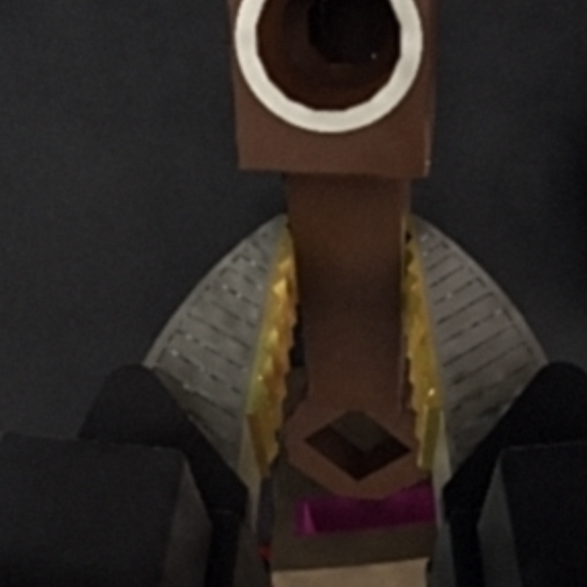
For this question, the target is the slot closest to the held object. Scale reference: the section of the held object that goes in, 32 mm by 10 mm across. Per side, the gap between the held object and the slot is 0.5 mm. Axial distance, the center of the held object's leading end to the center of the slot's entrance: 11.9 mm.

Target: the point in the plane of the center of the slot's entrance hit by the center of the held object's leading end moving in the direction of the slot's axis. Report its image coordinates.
(366, 511)

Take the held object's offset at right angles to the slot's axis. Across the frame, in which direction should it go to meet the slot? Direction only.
right

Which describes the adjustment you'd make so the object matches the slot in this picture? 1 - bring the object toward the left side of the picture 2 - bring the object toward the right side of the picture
2

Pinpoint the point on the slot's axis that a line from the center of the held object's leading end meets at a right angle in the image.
(363, 482)

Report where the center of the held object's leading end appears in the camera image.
(360, 483)

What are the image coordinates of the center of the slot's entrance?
(369, 510)

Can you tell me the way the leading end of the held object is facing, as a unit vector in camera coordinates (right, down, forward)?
[0.01, 0.94, 0.34]

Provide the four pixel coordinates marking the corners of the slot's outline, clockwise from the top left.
(305, 499), (432, 485), (437, 518), (304, 533)

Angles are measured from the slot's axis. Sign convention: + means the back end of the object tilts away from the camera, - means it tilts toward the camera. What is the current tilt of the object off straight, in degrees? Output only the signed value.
+2

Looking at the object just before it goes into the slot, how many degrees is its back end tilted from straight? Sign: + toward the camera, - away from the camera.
-2°

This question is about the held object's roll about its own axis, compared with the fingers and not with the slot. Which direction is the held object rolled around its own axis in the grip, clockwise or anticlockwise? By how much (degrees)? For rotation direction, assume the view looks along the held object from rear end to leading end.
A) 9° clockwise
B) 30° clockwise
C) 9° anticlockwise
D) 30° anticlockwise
A

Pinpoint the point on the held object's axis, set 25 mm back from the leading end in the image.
(360, 407)

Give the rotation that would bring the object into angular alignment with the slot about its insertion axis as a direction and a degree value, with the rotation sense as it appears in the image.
anticlockwise 11 deg

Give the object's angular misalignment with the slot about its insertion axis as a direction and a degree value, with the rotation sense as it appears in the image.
clockwise 11 deg

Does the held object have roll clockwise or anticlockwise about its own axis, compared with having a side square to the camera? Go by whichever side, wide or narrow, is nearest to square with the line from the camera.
clockwise
